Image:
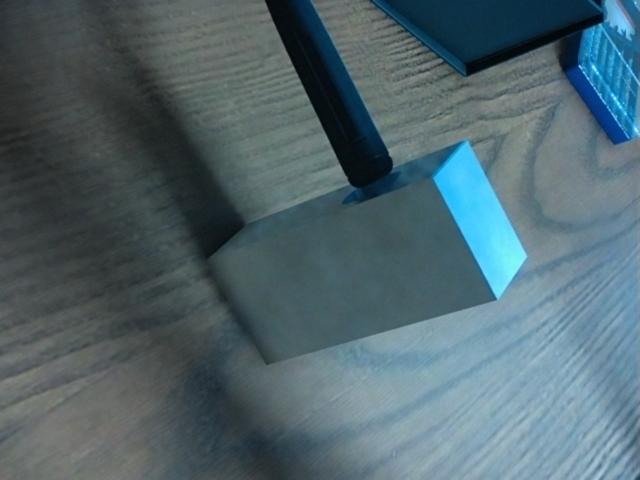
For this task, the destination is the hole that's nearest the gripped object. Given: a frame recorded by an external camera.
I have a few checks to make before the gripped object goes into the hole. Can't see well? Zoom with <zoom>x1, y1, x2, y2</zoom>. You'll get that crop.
<zoom>260, 30, 500, 270</zoom>
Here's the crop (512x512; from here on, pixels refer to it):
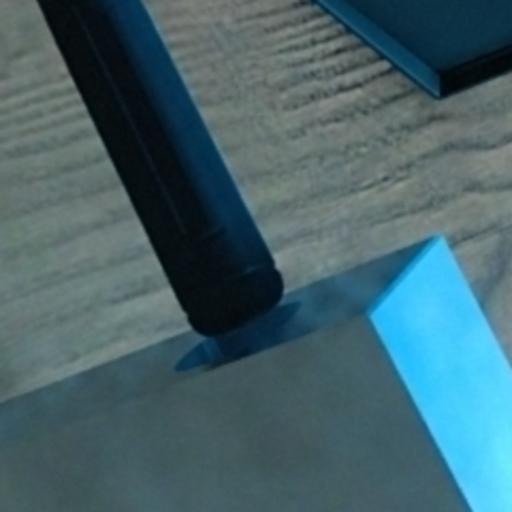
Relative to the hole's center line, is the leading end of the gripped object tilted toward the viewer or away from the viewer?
toward
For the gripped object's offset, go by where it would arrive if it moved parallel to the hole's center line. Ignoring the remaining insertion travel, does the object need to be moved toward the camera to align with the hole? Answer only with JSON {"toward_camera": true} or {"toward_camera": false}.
{"toward_camera": false}
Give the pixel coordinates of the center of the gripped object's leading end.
(247, 324)
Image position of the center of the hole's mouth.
(237, 336)
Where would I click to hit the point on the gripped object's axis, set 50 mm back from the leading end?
(108, 42)
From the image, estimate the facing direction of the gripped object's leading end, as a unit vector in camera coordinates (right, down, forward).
[0.43, 0.89, -0.13]
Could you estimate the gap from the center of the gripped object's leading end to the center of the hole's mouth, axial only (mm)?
2 mm
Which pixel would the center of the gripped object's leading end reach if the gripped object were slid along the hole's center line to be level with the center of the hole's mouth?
(253, 336)
